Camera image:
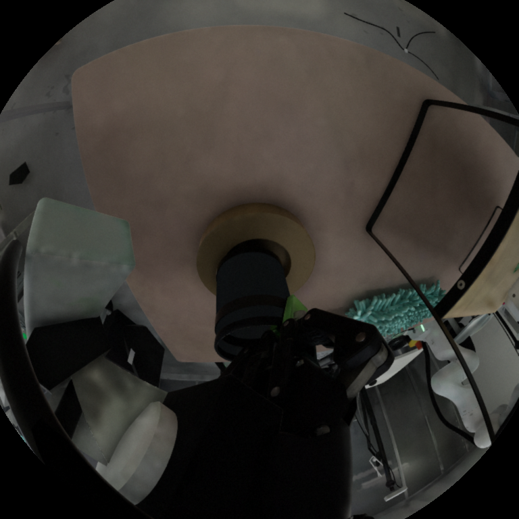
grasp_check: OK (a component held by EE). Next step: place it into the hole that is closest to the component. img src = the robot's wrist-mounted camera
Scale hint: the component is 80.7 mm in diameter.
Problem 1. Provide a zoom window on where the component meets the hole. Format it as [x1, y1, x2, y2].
[150, 190, 340, 380]
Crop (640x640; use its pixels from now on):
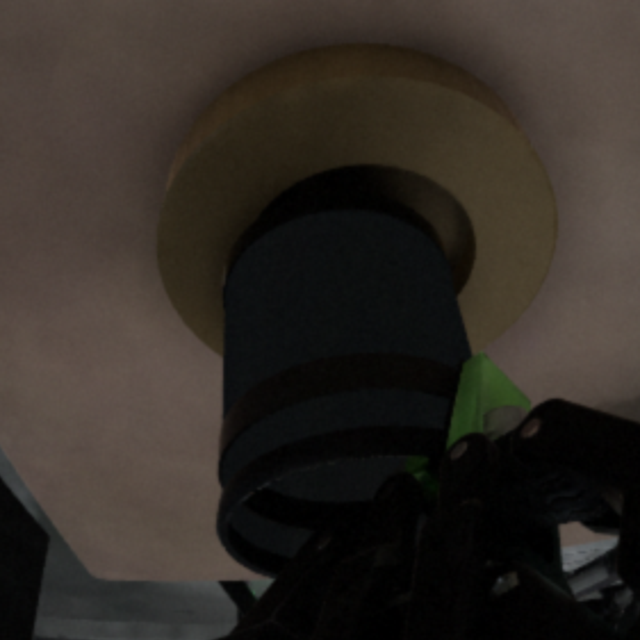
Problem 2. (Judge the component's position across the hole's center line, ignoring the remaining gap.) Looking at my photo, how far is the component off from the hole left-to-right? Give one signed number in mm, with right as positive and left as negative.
-9.4 mm
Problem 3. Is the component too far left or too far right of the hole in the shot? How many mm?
Left, 9.4 mm
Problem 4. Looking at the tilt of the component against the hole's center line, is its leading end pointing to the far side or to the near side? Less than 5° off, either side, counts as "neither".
neither
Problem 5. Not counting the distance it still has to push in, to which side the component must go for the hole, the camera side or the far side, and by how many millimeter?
To the camera side, 3.4 mm.
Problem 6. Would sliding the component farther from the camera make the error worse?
Yes
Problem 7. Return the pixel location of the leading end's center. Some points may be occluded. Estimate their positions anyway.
(336, 281)
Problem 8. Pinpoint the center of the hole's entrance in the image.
(361, 263)
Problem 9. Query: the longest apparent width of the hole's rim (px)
233
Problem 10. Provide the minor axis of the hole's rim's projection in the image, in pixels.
177
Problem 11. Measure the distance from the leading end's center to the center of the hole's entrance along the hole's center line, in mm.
4.2
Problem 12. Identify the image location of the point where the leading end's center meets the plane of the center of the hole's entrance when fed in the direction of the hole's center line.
(336, 273)
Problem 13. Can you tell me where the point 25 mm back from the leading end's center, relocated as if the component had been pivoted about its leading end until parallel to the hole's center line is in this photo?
(341, 332)
